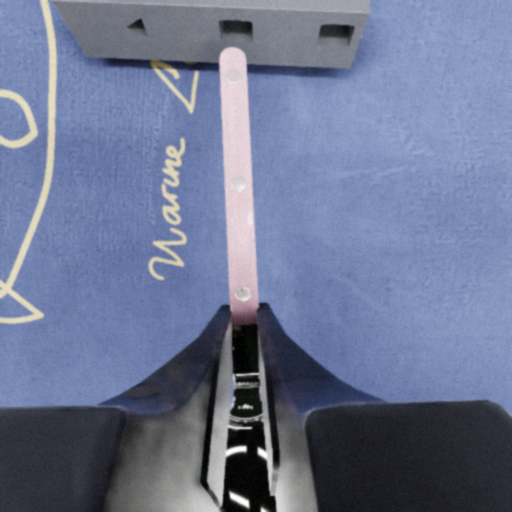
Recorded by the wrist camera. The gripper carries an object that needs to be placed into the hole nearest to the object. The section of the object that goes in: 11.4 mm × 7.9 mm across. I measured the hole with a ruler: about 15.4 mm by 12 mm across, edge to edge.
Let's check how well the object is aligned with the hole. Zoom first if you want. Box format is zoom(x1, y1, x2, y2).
zoom(140, 0, 320, 180)
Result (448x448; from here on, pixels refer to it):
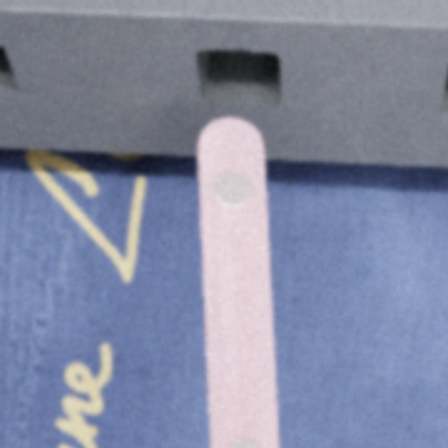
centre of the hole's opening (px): (239, 79)
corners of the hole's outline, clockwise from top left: (195, 48), (279, 52), (280, 107), (202, 103)
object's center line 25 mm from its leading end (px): (235, 269)
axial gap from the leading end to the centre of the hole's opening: 19 mm
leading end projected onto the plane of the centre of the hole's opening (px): (237, 38)

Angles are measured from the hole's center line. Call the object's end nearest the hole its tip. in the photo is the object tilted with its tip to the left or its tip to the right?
left

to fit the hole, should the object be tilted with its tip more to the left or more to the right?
right

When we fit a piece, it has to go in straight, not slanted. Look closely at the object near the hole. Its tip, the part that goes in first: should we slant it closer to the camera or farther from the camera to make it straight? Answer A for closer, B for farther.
B

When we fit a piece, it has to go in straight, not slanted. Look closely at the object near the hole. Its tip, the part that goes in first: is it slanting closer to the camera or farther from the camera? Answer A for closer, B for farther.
A

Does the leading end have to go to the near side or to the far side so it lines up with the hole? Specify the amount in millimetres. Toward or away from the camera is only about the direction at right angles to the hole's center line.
8 mm to the far side

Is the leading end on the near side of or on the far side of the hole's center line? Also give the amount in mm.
8 mm to the near side

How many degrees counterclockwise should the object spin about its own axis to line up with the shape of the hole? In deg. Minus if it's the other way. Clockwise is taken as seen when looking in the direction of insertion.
+6
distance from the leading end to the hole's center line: 8 mm
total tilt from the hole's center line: 11 deg
